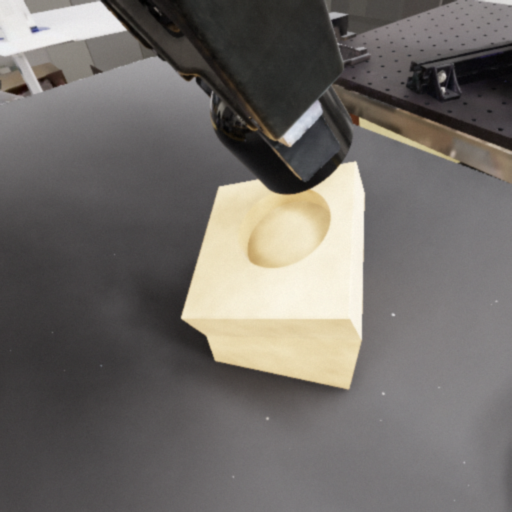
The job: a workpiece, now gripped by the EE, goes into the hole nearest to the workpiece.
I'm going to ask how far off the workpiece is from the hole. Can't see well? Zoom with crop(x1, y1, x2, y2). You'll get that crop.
crop(200, 40, 500, 340)
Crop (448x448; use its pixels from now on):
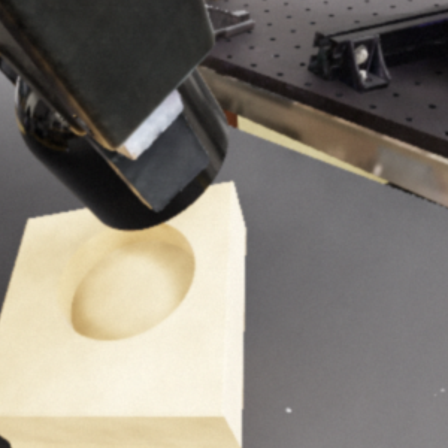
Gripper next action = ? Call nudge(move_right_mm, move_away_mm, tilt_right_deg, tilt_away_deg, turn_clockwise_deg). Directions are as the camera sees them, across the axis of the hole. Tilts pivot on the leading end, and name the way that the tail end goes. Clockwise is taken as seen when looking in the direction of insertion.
nudge(-27.5, -12.4, 12, 4, 0)
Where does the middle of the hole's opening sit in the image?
(122, 276)
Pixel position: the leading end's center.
(153, 161)
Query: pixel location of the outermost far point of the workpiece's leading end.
(127, 119)
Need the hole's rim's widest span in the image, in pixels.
148
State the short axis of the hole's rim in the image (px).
109
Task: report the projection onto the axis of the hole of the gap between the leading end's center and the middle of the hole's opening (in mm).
31
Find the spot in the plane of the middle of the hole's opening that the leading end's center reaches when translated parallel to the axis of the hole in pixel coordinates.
(177, 221)
